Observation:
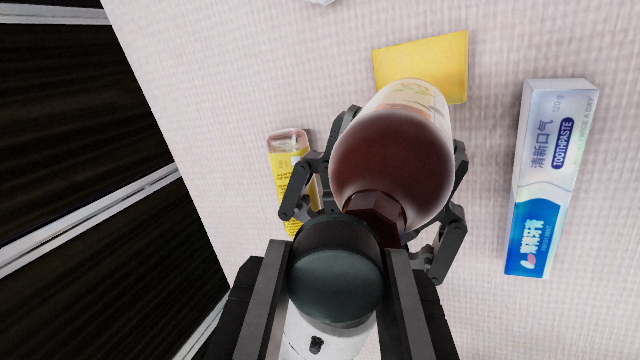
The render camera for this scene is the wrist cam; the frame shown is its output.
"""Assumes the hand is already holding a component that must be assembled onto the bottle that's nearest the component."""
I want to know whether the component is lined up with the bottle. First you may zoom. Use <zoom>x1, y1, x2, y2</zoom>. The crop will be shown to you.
<zoom>260, 170, 440, 350</zoom>
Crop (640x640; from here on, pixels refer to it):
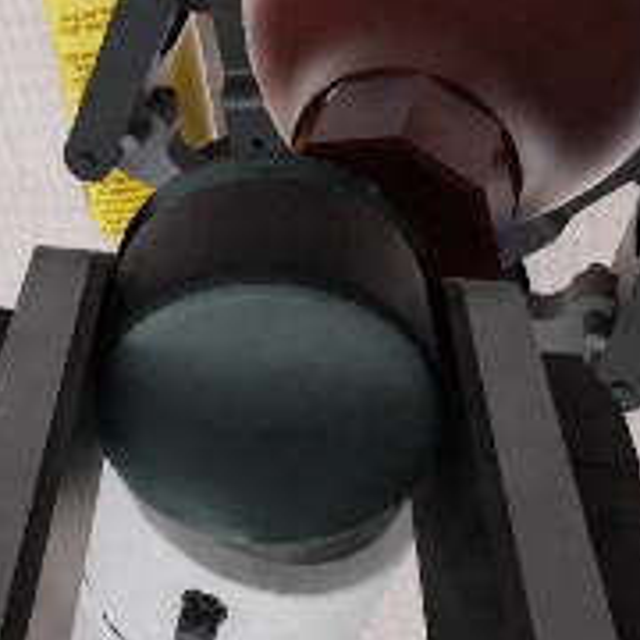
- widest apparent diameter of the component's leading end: 313 px
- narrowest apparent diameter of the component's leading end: 253 px
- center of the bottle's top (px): [379, 236]
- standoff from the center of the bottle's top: 8 mm
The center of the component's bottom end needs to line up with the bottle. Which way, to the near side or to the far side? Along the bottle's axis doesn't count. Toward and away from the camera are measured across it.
near side
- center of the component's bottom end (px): [269, 286]
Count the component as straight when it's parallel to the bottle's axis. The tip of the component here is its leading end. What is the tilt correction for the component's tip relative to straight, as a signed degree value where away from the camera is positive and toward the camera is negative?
-7°
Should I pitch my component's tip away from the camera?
No.
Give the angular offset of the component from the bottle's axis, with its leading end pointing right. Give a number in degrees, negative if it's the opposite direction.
-14
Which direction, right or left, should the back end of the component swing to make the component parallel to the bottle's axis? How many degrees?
14 deg left
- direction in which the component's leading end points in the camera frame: [0.06, -0.41, 0.91]
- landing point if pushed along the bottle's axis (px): [291, 235]
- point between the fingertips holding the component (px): [264, 392]
